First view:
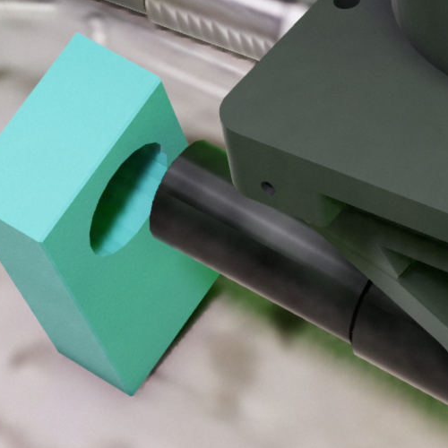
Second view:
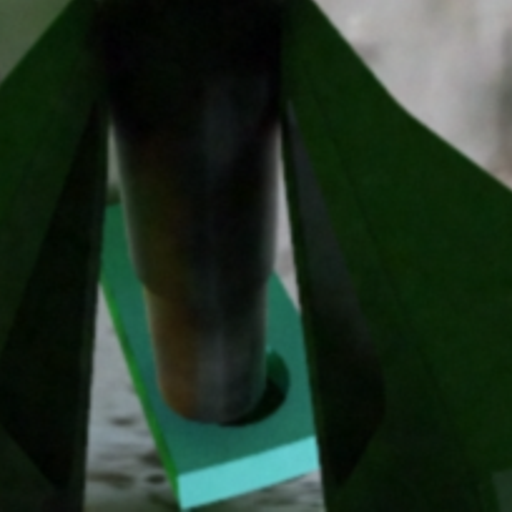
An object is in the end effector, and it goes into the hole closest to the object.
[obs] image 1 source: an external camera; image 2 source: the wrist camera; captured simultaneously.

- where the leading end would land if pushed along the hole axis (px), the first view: (141, 167)
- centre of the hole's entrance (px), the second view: (231, 380)
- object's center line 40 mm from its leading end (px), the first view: (357, 282)
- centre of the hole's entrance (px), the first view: (128, 199)
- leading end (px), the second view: (211, 382)
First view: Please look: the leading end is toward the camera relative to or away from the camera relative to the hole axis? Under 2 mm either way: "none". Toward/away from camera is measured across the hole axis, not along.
toward
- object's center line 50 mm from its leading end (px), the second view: (202, 238)
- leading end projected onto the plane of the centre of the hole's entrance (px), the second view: (212, 401)
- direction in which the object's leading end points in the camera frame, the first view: [-0.81, -0.44, 0.39]
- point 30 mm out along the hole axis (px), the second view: (233, 306)
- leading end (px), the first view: (178, 188)
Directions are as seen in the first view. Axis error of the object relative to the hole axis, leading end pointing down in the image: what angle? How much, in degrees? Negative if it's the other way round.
2
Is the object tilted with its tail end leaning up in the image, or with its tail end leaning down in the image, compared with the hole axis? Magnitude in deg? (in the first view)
up, 2°
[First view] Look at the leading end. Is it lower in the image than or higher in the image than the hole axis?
higher
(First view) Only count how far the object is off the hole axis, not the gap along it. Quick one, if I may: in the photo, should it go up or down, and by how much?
Down, 6.6 mm
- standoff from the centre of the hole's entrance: 8.8 mm
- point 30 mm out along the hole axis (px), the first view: (256, 273)
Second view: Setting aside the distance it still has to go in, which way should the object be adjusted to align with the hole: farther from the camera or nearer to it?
Farther
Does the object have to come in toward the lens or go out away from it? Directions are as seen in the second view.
out
